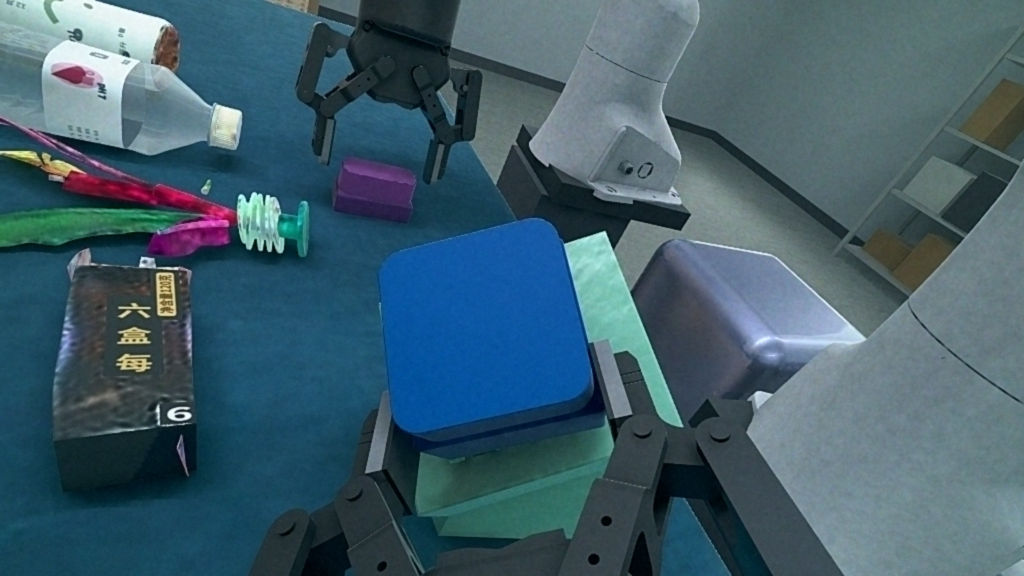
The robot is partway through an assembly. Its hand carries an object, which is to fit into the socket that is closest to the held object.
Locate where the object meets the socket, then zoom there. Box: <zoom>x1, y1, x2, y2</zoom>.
<zoom>320, 130, 720, 530</zoom>
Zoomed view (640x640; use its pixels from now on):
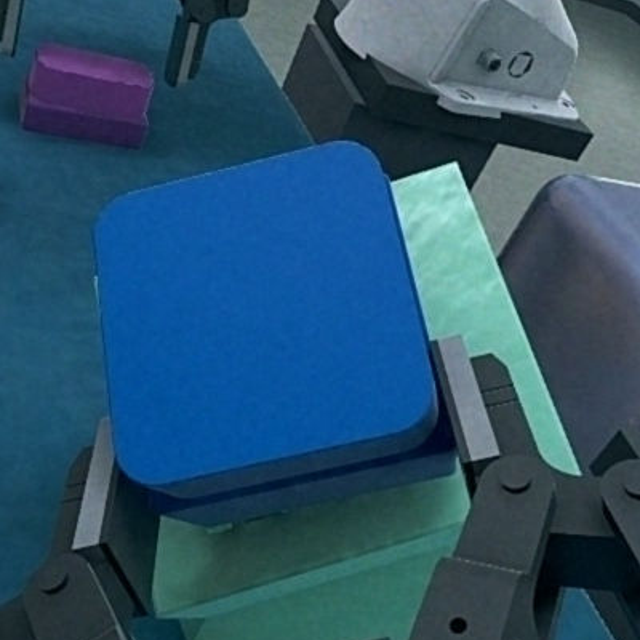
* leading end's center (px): (304, 374)
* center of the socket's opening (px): (299, 372)
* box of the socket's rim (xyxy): [156, 226, 461, 535]
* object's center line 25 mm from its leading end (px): (285, 349)
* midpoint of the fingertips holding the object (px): (290, 408)
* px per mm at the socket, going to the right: 3.7
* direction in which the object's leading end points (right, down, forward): [0.17, 0.36, 0.92]
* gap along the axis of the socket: 7 mm
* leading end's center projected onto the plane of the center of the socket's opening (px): (308, 380)
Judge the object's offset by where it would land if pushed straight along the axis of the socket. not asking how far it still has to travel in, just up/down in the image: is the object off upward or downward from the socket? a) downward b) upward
a
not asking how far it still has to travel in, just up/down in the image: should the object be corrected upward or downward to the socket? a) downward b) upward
b
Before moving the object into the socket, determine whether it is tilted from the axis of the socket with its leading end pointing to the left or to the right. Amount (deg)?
1° right
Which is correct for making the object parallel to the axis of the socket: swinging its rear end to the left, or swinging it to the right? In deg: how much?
1° right
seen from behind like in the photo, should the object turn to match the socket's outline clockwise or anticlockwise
anticlockwise
